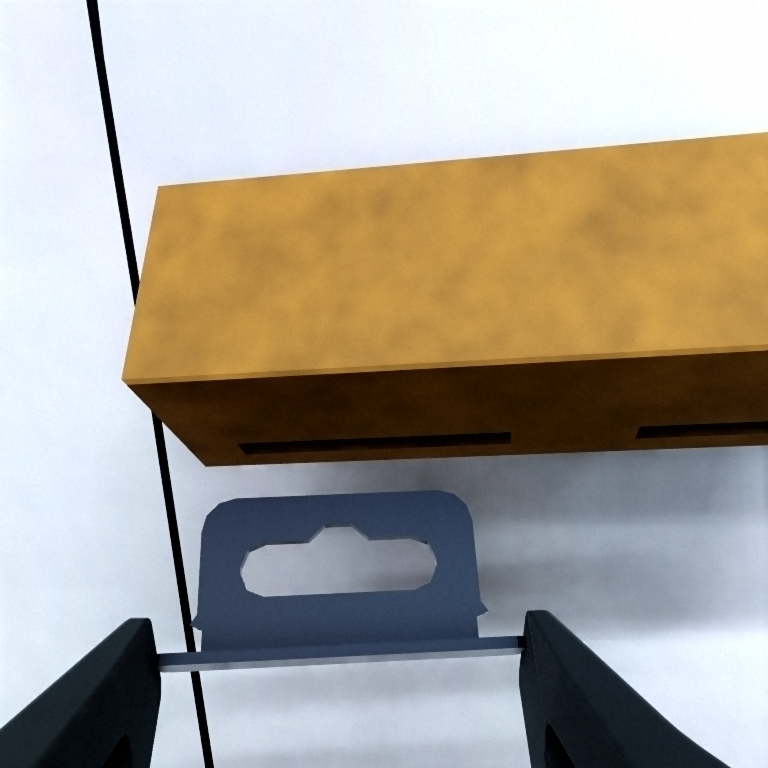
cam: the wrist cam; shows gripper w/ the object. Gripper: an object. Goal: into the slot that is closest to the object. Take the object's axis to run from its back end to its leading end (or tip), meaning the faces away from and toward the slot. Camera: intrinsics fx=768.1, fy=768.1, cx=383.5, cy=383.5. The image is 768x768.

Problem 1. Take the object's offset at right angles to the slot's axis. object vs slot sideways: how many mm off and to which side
5.4 mm, left
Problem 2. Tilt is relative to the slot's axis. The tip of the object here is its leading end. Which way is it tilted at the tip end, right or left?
left
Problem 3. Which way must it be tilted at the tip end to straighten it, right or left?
right
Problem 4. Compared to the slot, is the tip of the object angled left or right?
Left.
